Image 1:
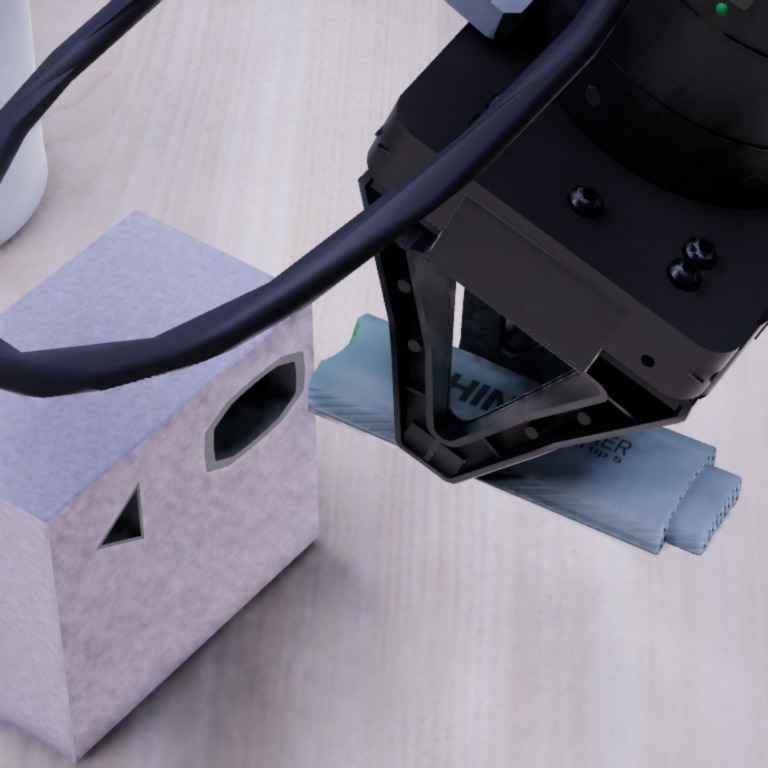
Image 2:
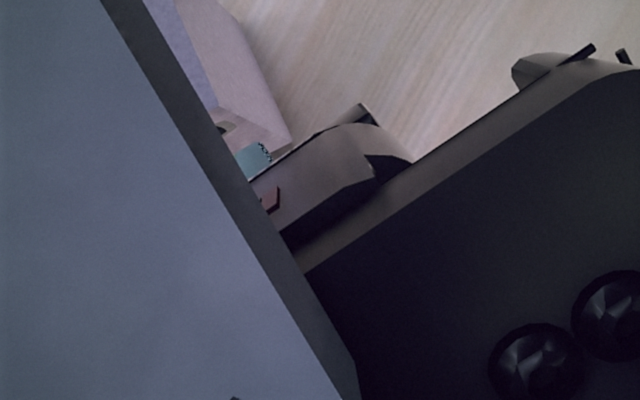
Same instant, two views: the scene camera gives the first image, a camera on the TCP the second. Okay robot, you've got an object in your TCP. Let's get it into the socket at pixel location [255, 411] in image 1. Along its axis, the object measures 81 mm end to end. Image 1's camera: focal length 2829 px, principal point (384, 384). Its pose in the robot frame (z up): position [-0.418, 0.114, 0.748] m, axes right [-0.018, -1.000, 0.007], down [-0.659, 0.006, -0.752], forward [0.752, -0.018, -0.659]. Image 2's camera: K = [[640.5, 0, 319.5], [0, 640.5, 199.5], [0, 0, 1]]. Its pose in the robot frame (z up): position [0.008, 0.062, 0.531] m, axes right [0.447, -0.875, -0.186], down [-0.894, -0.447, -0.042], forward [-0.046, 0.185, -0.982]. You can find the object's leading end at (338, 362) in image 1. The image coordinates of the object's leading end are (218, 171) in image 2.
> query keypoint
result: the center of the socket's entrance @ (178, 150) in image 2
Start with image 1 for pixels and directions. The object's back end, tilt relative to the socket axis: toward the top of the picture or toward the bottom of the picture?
up
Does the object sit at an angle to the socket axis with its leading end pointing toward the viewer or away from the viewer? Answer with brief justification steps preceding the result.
If it were straight, the object would be seen about 62° from end-on
It's seen about 70° from end-on
Its back end leans 70 - 62 = 8° away from the viewer, so its leading end points toward the viewer
Answer: toward
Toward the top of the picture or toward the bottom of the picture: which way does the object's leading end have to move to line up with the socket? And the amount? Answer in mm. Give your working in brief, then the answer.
Leading end at (338, 362), socket at (255, 411)
Gap along the axis ≈ 12.4 mm
Pushed straight in, it lands at (288, 337)
Its miss has a component of 80.8 px toward the top of the picture
Scale that way ≈ 5.11 px/mm
Offset = 80.8 / 5.11 = 15.8 mm
Answer: down, 15.8 mm
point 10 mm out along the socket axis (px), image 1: (295, 431)
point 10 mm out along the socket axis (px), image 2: (194, 186)
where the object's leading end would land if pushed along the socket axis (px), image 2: (197, 124)
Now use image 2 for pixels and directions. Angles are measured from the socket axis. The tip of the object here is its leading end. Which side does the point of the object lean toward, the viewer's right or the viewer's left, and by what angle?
The viewer's left, 9°
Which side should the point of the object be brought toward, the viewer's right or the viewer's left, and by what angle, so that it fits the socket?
The viewer's right, 9°
